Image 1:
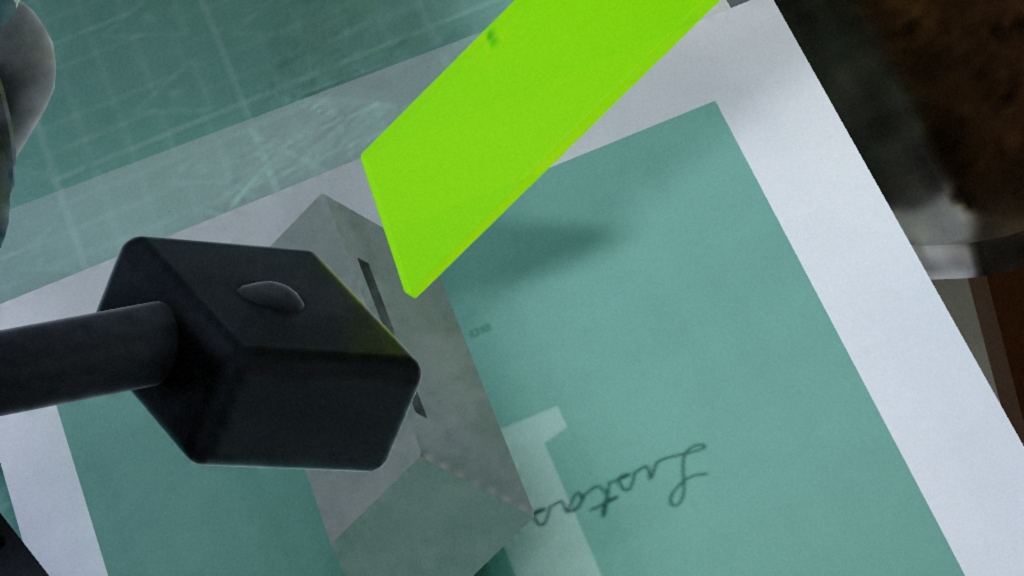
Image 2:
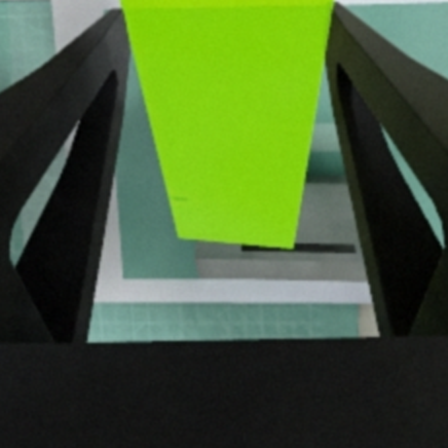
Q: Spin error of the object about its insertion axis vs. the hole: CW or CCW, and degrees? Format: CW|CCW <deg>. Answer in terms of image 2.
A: CW 4

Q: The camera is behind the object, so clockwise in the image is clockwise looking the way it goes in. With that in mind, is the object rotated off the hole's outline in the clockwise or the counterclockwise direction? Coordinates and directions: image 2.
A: It's rotated off in the clockwise direction.

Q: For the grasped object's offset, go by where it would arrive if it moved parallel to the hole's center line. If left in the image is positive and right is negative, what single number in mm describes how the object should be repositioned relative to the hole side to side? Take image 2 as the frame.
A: -27.3 mm
